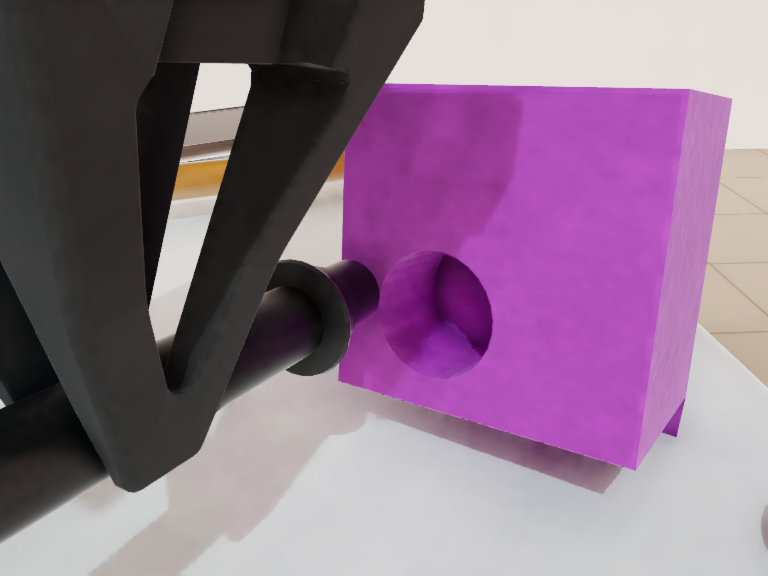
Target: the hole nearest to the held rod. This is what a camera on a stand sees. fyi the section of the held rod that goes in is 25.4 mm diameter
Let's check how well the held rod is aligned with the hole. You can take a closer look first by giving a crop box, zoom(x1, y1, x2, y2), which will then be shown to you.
zoom(160, 110, 580, 530)
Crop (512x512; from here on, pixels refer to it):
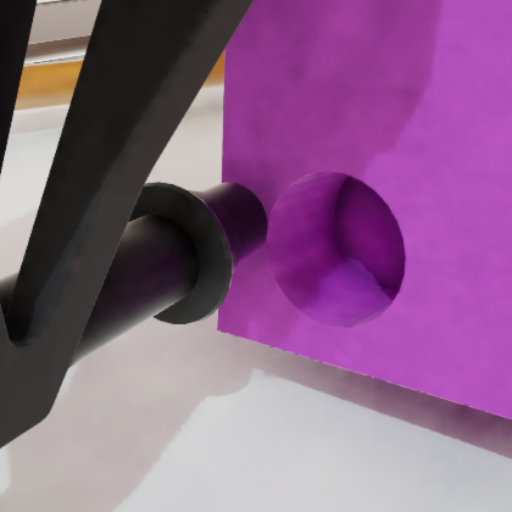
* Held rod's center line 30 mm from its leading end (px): (142, 268)
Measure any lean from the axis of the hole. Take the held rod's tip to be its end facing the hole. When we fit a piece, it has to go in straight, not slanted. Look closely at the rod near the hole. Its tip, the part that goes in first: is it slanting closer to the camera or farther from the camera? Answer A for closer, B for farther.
B
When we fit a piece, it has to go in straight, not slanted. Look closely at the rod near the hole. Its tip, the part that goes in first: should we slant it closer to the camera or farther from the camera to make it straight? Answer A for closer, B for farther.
A
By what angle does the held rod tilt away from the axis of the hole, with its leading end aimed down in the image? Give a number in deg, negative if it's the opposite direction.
-6
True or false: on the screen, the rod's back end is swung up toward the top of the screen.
False
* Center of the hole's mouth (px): (332, 250)
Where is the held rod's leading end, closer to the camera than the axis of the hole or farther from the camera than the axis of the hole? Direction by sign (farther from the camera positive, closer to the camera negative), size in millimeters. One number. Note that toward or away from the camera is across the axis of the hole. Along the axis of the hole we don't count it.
11.0
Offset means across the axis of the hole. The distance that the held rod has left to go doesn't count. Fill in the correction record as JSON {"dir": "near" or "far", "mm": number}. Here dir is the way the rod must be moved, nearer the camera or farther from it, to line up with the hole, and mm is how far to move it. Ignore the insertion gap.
{"dir": "near", "mm": 11.0}
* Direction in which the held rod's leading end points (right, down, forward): [0.47, -0.26, 0.84]
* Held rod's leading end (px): (235, 219)
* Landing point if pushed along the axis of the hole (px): (269, 208)
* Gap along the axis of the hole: 11.6 mm
